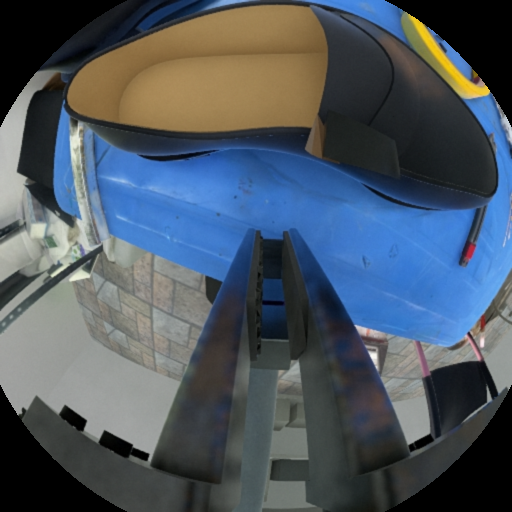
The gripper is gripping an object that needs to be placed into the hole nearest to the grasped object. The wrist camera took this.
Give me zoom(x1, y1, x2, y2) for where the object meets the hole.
zoom(200, 210, 300, 310)
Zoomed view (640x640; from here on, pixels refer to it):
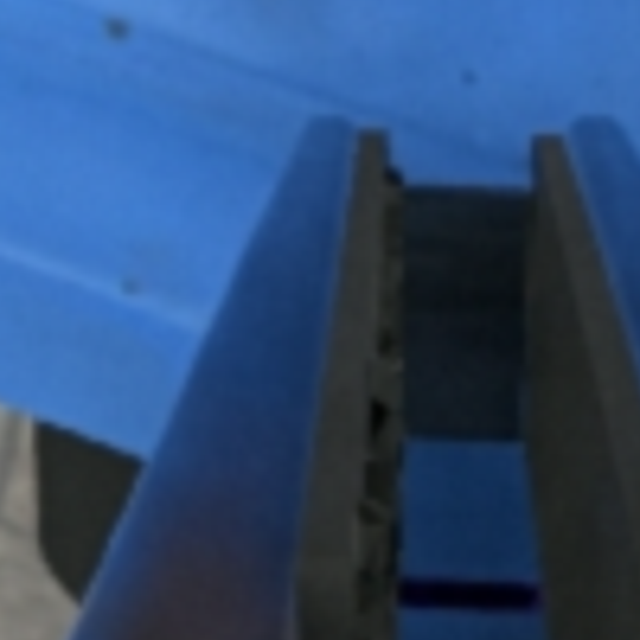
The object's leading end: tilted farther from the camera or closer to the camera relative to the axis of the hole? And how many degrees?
0.4° closer
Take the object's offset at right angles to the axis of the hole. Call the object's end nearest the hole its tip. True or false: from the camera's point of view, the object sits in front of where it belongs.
False
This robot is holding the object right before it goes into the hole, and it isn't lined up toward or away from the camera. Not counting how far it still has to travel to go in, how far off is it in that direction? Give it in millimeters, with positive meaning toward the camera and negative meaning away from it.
-2.1 mm
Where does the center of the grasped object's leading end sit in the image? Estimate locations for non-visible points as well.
[460, 441]
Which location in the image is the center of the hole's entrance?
[464, 594]
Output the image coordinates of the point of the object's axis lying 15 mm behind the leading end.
[465, 256]
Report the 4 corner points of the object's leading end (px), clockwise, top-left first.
[392, 435], [528, 441], [528, 447], [391, 440]
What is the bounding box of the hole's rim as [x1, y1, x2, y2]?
[390, 579, 536, 609]
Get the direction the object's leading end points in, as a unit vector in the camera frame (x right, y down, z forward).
[0.01, 0.90, 0.44]
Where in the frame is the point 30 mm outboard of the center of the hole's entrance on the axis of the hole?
[474, 242]
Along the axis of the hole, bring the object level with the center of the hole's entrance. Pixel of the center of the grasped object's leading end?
[456, 577]
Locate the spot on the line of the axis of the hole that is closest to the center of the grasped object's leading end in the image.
[468, 457]
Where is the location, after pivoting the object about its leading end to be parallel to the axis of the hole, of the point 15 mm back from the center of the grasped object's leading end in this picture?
[464, 256]
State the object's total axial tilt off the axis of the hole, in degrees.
0.6
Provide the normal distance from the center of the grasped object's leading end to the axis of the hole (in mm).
2.2
